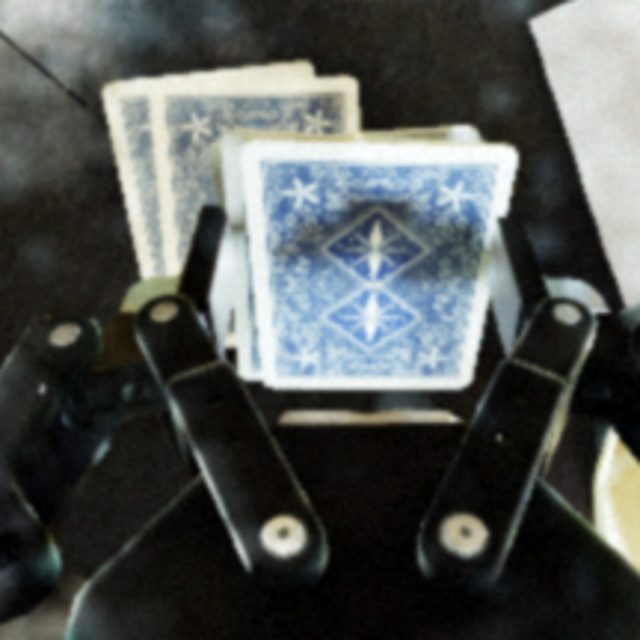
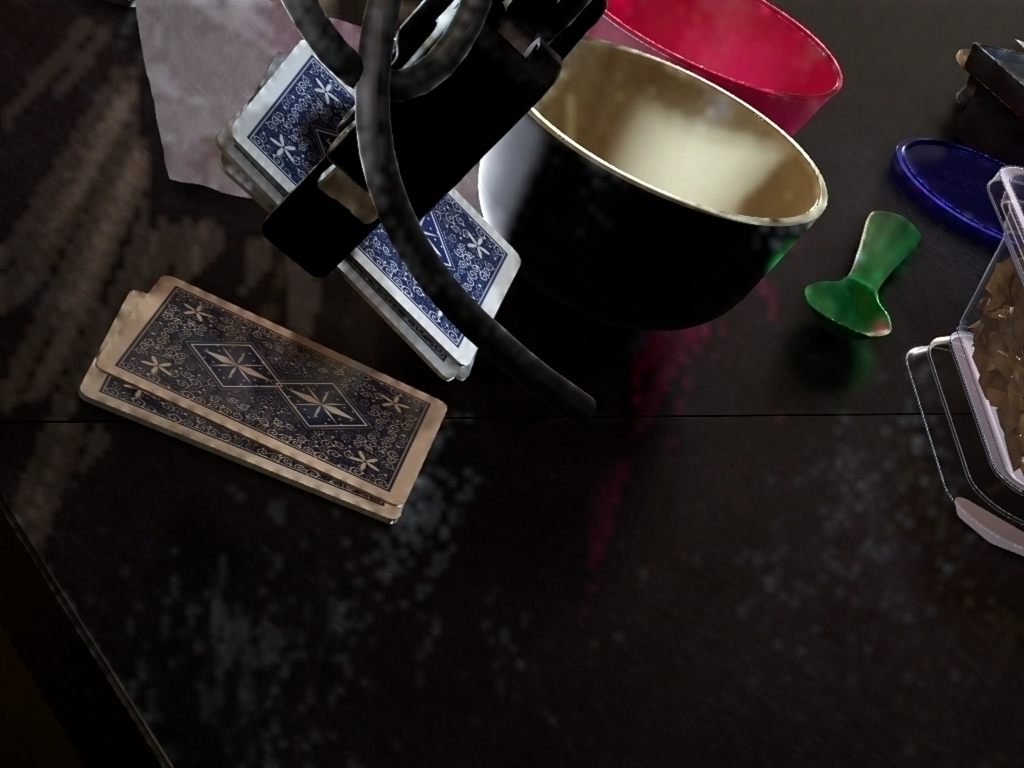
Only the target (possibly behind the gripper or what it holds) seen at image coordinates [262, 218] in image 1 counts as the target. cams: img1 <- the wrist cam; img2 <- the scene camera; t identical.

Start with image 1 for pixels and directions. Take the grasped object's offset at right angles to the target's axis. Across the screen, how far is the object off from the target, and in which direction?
23.1 mm to the right
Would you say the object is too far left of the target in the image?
No
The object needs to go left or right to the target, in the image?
Left
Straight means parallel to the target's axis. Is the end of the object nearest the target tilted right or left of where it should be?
right
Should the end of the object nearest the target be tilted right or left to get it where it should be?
left
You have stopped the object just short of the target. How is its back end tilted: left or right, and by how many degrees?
Left, 12°
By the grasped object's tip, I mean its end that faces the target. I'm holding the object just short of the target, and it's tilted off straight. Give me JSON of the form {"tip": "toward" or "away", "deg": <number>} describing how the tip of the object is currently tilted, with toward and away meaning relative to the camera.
{"tip": "toward", "deg": 21}
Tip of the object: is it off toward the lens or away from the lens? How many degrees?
Toward the lens, 21°
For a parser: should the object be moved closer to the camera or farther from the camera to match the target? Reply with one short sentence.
It should be moved closer to the camera.
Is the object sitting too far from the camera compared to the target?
Yes
